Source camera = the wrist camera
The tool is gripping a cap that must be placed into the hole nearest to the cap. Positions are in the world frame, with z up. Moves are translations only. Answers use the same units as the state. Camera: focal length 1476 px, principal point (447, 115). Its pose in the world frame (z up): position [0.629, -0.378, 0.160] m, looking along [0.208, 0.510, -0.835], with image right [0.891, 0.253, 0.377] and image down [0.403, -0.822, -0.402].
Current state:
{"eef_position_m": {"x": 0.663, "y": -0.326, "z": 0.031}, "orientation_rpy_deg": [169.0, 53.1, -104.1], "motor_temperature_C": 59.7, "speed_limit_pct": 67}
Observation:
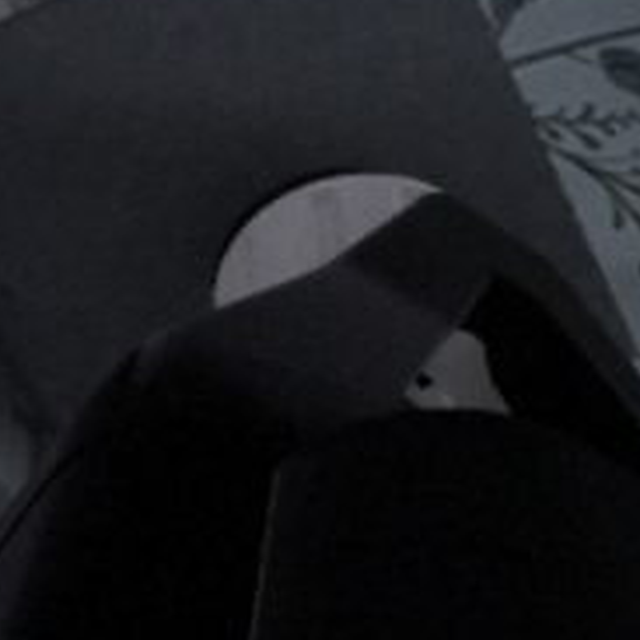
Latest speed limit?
67%
